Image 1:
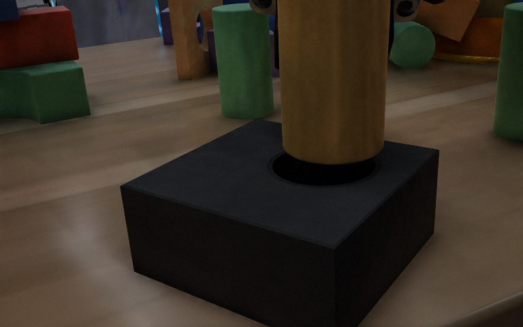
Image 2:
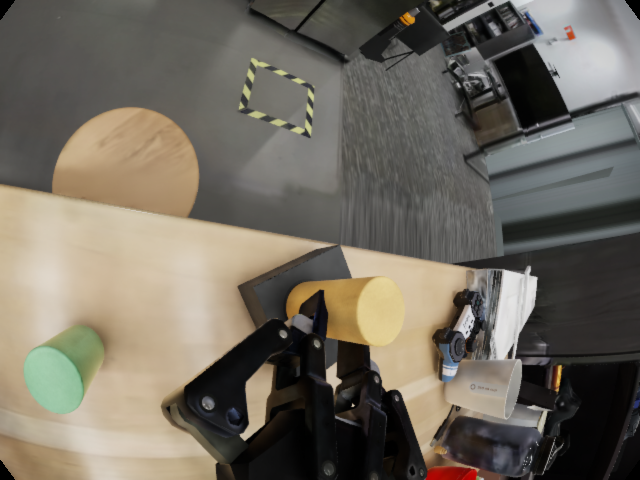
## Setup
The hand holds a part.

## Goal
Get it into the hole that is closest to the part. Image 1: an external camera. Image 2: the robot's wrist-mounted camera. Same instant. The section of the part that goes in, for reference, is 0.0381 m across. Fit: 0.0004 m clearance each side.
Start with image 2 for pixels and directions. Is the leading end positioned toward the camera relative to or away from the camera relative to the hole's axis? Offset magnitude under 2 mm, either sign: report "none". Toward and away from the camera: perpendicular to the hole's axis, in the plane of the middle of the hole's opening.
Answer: toward

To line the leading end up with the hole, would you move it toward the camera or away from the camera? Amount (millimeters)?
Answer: away, 4 mm
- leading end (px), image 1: (332, 145)
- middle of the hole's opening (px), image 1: (323, 164)
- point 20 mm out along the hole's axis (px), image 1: (322, 114)
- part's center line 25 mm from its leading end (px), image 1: (332, 81)
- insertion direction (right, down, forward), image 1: [0.06, 0.92, 0.38]
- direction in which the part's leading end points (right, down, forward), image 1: [0.05, 0.92, 0.40]
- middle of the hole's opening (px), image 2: (308, 306)
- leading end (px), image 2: (308, 306)
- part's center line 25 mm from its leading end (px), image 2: (328, 308)
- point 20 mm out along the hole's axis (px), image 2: (323, 308)
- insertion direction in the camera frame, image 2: [-0.57, 0.14, 0.81]
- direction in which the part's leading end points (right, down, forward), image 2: [-0.57, 0.16, 0.80]
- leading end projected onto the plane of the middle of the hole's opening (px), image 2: (303, 306)
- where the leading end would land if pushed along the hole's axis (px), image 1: (332, 161)
